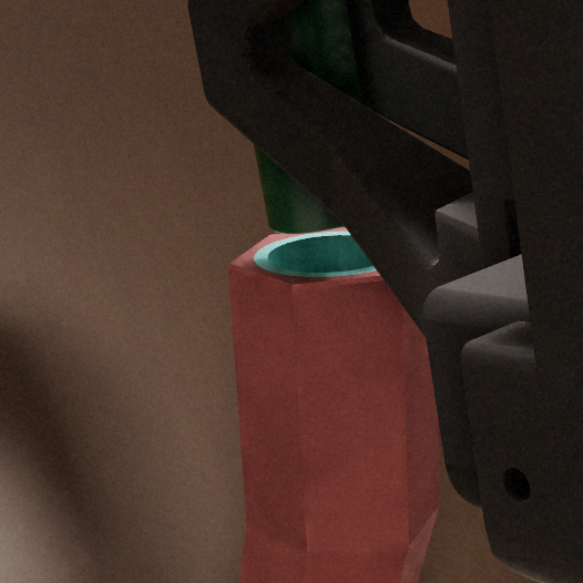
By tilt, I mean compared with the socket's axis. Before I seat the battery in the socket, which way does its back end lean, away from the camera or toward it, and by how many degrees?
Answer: Away from the camera, by 3.2 degrees.
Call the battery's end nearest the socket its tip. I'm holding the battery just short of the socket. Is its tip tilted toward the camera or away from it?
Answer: Toward the camera.
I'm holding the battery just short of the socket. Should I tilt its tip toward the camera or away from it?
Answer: Away from the camera.
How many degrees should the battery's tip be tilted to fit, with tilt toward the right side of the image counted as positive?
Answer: -7.0°
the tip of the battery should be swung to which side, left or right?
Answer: left
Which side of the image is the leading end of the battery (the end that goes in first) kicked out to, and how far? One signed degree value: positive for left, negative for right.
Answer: -7.0°
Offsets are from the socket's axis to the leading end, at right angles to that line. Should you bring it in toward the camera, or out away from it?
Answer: Out away from it
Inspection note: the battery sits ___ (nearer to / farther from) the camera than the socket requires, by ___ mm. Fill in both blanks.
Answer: Nearer to, 2.5 mm
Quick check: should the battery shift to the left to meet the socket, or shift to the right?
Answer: It should shift to the right.
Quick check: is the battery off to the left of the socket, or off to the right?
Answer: It's off to the left.
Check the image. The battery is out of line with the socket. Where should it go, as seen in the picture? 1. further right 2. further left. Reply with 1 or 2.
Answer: 1
